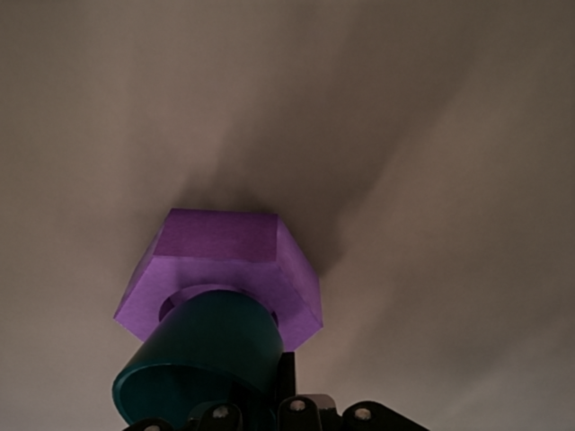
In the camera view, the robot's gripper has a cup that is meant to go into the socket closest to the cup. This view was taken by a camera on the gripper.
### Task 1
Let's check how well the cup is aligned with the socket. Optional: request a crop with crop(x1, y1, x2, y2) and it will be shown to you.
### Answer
crop(100, 151, 380, 431)
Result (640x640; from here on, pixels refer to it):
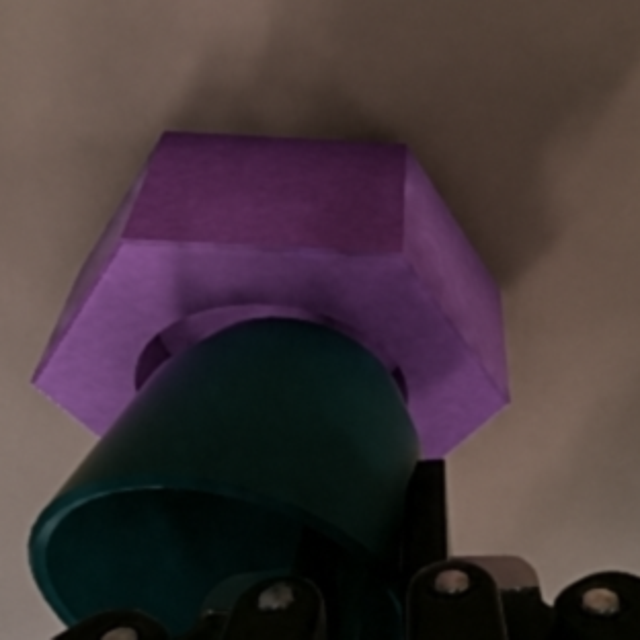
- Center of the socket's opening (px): (272, 395)
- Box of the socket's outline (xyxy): [134, 305, 407, 469]
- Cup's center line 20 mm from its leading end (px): (267, 480)
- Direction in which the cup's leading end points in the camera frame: [0.14, -0.52, 0.84]
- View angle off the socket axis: 55°
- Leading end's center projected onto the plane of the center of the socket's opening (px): (300, 374)
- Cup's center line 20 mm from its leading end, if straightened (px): (284, 489)
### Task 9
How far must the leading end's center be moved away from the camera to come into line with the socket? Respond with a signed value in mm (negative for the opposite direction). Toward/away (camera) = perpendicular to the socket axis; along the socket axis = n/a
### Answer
8
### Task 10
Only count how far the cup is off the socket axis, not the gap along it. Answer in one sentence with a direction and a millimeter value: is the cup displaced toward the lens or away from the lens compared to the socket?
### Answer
It is displaced 8 mm toward the lens.
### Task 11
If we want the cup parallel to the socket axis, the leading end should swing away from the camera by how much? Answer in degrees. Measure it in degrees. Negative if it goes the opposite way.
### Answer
-5
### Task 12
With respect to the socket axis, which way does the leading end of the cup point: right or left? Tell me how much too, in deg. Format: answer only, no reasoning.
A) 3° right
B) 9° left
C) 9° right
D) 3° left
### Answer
C
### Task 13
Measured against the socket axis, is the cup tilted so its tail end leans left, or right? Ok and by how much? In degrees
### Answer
9° left
